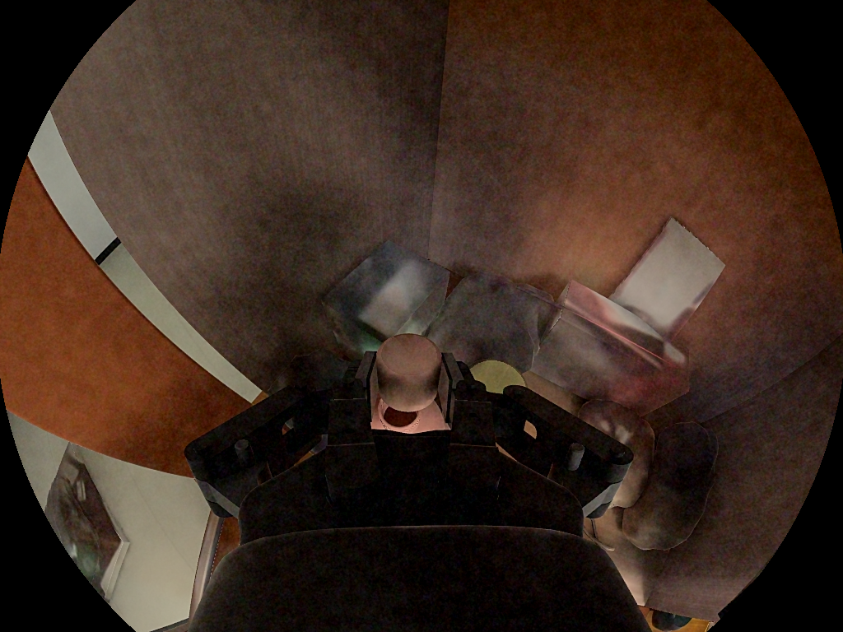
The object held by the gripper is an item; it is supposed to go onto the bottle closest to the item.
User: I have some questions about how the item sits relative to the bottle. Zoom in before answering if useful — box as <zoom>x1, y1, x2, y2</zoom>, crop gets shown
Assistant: <zoom>350, 340, 490, 480</zoom>
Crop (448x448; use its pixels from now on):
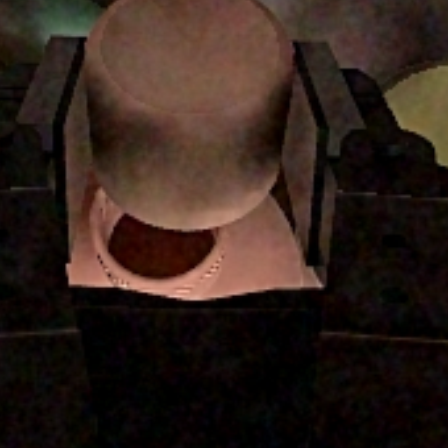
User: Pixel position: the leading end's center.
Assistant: [185, 150]
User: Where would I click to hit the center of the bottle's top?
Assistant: [159, 220]
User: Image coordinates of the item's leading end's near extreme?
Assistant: [191, 230]
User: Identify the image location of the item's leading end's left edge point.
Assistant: [90, 150]
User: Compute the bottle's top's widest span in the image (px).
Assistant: 140 px
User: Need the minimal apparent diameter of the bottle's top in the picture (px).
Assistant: 132 px
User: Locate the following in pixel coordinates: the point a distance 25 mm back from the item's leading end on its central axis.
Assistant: [189, 55]
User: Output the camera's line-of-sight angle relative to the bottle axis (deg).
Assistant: 15.3°
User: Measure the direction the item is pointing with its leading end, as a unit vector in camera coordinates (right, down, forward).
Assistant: [-0.06, 0.77, 0.64]
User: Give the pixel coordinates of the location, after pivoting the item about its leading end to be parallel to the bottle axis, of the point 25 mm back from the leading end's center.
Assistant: [186, 95]
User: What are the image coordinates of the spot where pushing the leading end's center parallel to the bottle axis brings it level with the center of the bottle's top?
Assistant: [185, 207]
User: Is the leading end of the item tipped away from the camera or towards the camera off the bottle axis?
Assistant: towards
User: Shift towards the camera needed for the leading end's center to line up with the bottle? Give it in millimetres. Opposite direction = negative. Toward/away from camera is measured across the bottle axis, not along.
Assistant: 2.6
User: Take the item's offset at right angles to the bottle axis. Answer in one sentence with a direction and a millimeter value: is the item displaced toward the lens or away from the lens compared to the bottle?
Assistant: It is displaced 2.6 mm away from the lens.
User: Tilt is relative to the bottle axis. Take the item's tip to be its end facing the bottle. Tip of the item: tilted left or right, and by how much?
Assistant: Left by 1.8°
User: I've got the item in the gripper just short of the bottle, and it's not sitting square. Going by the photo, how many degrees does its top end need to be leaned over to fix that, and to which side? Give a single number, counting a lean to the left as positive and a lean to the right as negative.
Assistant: 1.8°
